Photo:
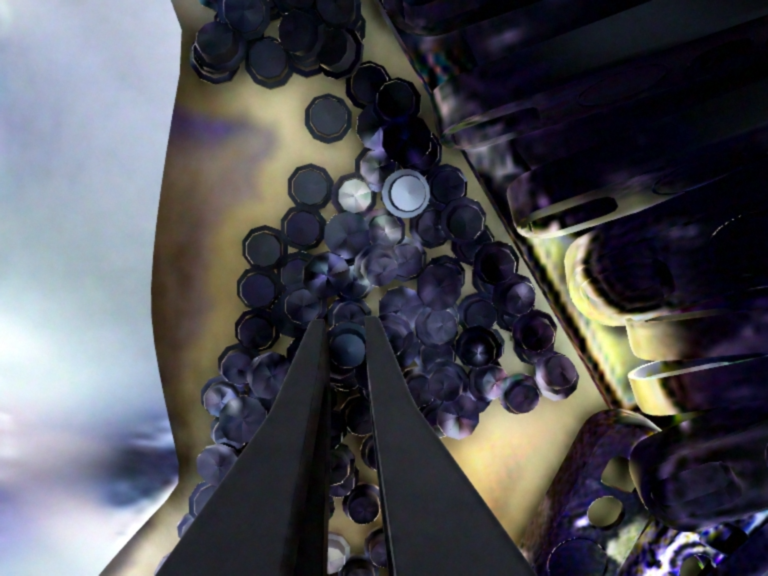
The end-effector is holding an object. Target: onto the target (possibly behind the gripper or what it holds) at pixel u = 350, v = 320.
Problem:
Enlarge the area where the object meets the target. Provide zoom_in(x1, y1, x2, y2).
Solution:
zoom_in(290, 270, 410, 390)
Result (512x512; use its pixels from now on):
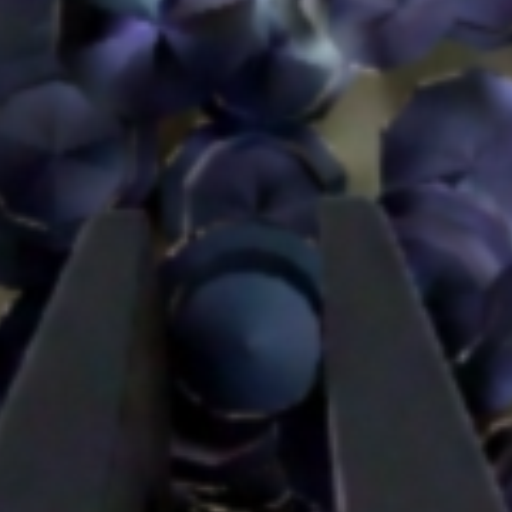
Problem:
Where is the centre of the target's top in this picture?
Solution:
[256, 215]
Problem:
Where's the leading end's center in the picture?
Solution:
[248, 317]
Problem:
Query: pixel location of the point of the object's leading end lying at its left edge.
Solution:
[142, 318]
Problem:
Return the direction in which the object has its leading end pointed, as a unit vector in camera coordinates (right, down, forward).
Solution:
[-0.05, -0.22, 0.97]
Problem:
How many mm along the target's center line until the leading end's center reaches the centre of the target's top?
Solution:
Unclear when looking along the axis: probably 3 to 18 mm. A look from the side would help.
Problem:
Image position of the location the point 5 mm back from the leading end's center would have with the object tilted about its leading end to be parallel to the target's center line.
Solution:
[251, 340]
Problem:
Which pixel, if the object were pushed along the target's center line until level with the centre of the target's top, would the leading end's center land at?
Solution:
[243, 285]
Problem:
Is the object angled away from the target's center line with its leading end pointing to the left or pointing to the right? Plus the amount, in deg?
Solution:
right, 3°
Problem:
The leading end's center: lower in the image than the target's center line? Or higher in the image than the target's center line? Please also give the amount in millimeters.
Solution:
lower, 4.7 mm
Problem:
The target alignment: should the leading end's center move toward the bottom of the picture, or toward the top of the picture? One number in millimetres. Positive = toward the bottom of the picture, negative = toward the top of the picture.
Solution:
-4.7
